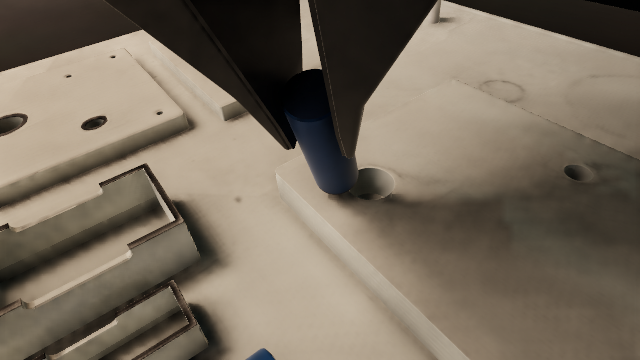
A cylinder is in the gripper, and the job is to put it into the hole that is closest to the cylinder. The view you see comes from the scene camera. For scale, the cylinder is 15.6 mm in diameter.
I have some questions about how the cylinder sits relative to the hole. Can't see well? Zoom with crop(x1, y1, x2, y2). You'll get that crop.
crop(240, 30, 520, 310)
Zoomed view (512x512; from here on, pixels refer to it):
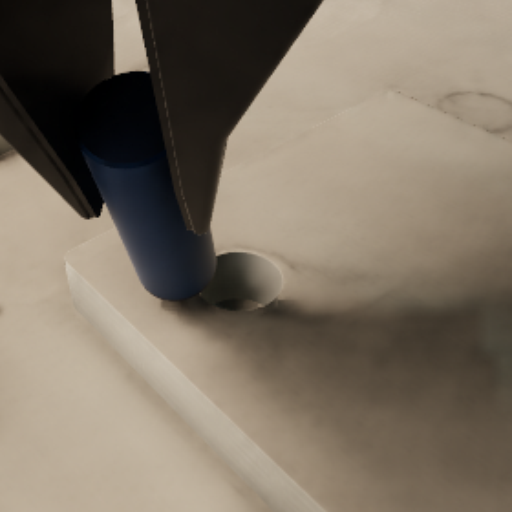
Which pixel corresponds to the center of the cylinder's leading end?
[176, 264]
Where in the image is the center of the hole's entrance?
[238, 279]
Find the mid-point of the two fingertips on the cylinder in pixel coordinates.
[146, 190]
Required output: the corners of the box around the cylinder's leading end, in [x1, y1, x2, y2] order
[137, 228, 216, 302]
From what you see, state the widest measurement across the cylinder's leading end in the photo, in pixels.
80 px
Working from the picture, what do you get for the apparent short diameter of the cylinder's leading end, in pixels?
72 px
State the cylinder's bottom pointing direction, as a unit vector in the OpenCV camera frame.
[0.16, 0.39, 0.91]
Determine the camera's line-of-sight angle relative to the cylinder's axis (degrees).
25°
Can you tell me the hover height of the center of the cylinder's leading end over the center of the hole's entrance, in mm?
6 mm
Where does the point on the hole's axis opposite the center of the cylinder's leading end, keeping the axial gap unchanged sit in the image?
[238, 256]
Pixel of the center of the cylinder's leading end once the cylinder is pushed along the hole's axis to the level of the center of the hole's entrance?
[178, 288]
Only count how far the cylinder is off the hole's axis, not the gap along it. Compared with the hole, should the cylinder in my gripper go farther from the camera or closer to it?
It should go farther from the camera.
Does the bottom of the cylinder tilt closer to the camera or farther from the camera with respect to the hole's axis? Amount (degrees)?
Farther, 24°
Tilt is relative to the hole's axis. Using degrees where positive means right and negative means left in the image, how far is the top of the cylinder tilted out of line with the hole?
-4°
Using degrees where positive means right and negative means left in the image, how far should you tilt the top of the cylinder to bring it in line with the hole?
4°
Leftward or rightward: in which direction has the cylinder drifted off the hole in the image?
Leftward
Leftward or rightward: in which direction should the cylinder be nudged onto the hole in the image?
Rightward
